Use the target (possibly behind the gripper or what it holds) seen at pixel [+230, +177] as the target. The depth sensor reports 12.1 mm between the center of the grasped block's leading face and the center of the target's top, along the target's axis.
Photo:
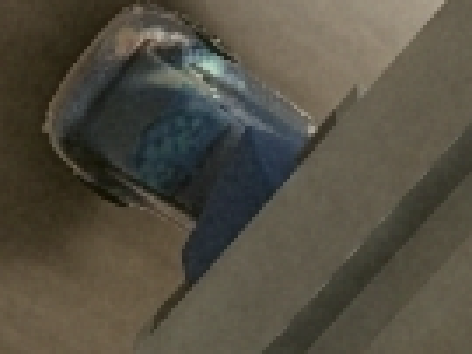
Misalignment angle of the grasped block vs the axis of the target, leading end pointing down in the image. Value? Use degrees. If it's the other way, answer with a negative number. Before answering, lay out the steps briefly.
Leading end at (281, 213)
10 mm back along its center line: (293, 247)
If it were straight, that would be at (300, 241)
The difference has a component of 5.4 px down in the image
At about 5.94 px/mm, that's 5.4 / 5.94 = 0.9 mm
Its rear end leans asin(0.9 / 10) = 5° that way, so its leading end points up in the image
So: -5
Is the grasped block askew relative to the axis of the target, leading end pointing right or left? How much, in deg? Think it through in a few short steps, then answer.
Leading end at (281, 213)
10 mm back along its center line: (293, 247)
If it were straight, that would be at (300, 241)
The difference has a component of 7.3 px left
At about 6.25 px/mm, that's 7.3 / 6.25 = 1.2 mm
Its rear end leans asin(1.2 / 10) = 7° that way, so its leading end points right
So: Right, 7°
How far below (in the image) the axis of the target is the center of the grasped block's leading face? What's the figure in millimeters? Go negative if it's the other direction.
+1.7
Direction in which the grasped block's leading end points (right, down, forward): [-0.19, -0.33, 0.92]
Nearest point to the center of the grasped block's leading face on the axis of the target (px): (250, 207)
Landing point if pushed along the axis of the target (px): (260, 183)
